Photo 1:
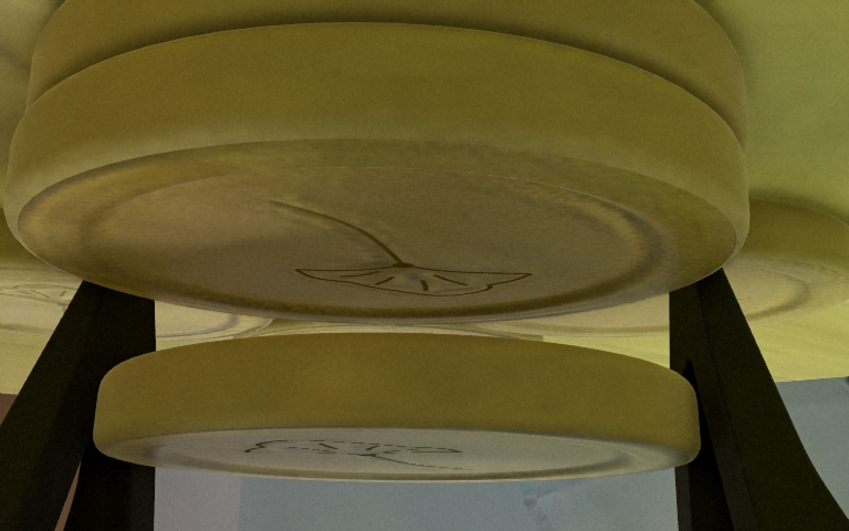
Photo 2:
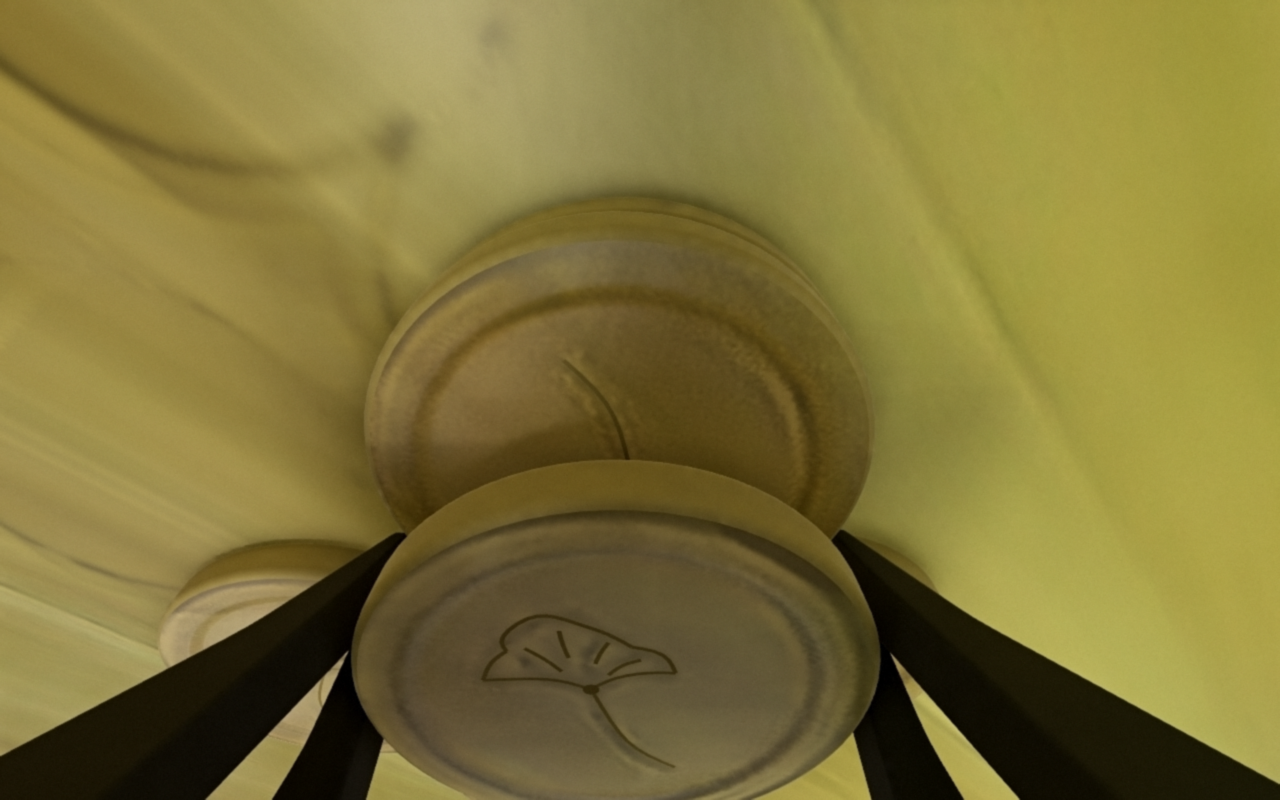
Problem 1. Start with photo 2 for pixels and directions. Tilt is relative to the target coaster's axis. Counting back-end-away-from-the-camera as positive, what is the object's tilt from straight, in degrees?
-3.8 degrees
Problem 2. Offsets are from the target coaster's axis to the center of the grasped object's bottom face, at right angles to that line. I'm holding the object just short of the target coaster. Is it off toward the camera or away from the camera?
It's off away from the camera.
